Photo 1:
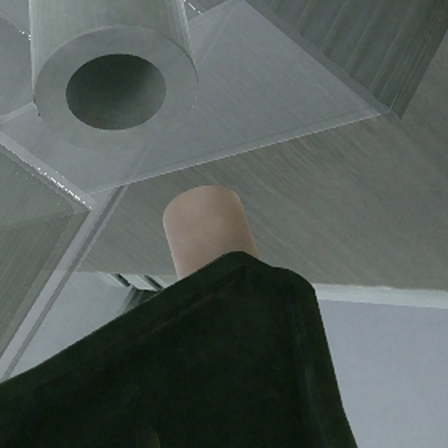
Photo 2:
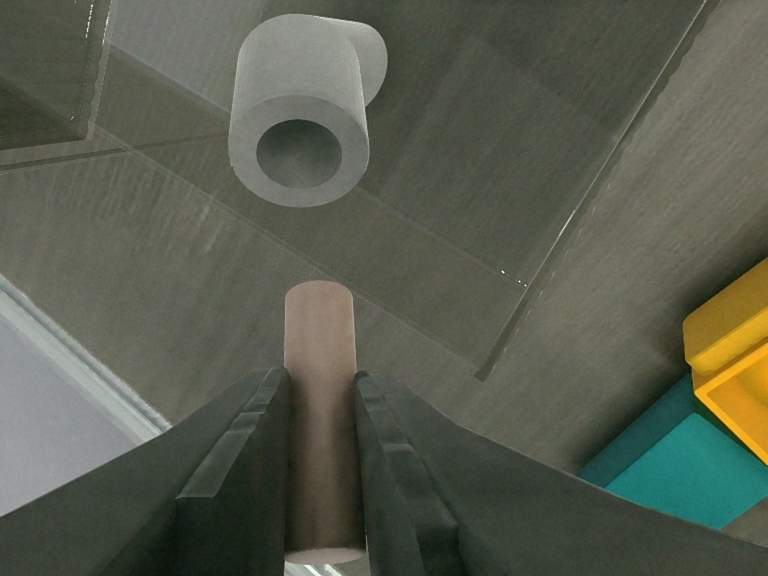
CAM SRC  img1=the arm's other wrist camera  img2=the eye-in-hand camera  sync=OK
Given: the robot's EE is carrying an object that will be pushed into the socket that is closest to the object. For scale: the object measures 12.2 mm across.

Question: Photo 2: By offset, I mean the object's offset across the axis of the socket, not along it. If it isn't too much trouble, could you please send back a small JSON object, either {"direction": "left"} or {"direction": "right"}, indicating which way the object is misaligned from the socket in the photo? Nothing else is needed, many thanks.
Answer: {"direction": "right"}
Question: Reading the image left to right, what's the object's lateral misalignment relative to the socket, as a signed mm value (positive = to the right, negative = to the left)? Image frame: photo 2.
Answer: +3.2 mm
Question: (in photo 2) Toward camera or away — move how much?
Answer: 10.3 mm toward the camera.
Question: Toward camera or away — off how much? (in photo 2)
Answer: 10.3 mm away from the camera.
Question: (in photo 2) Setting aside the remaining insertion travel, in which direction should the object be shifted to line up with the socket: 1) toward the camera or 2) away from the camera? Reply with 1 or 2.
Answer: 1
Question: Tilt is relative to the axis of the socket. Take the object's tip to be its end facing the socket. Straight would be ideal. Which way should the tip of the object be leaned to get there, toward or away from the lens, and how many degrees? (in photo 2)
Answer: Away from the lens, 6°
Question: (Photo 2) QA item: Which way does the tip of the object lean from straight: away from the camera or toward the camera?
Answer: The tip leans 6° toward the camera.
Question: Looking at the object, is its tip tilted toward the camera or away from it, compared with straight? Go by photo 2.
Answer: toward
